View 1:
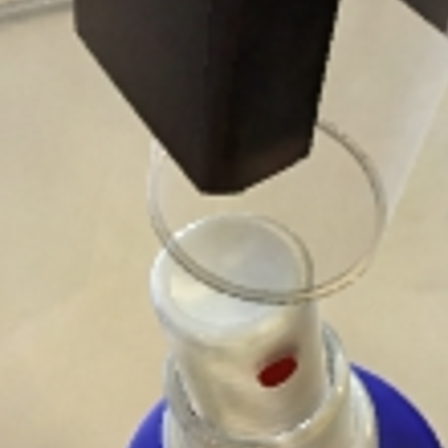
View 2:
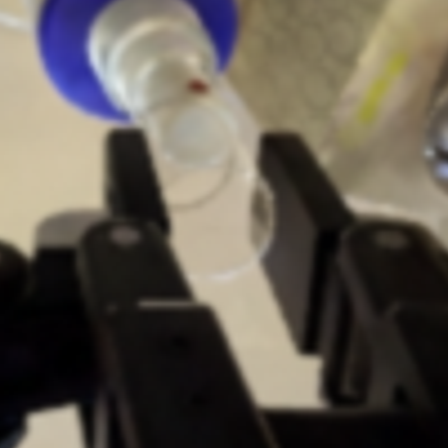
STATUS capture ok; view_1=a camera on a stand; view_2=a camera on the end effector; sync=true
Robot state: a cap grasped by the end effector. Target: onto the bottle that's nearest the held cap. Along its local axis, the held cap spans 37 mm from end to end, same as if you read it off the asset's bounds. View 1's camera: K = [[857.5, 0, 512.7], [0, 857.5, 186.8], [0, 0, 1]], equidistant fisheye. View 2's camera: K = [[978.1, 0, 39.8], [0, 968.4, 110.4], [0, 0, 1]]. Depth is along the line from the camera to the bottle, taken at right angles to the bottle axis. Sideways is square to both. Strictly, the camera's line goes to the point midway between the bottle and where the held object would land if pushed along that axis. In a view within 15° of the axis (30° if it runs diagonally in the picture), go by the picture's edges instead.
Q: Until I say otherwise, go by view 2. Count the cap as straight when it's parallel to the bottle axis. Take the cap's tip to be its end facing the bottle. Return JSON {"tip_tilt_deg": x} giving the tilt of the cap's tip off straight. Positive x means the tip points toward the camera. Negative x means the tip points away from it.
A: {"tip_tilt_deg": -14}

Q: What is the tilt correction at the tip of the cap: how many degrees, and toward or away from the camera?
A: 14° toward the camera
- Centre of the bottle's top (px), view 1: [230, 270]
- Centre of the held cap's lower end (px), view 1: [268, 197]
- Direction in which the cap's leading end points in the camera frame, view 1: [-0.37, 0.60, 0.71]
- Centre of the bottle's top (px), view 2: [200, 136]
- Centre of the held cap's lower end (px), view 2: [177, 155]
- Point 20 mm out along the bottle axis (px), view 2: [230, 187]
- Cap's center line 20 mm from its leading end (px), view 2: [194, 188]
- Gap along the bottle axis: 5 mm
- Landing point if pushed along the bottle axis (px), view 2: [170, 143]
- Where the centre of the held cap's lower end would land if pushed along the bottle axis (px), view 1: [272, 232]

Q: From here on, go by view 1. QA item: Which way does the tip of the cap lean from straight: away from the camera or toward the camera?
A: The tip leans 8° away from the camera.

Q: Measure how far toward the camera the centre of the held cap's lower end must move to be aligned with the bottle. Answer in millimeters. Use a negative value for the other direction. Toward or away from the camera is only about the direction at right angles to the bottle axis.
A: 4

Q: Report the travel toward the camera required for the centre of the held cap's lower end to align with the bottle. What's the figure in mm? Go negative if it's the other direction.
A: 4

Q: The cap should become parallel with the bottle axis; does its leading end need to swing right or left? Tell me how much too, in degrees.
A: 12 degrees right
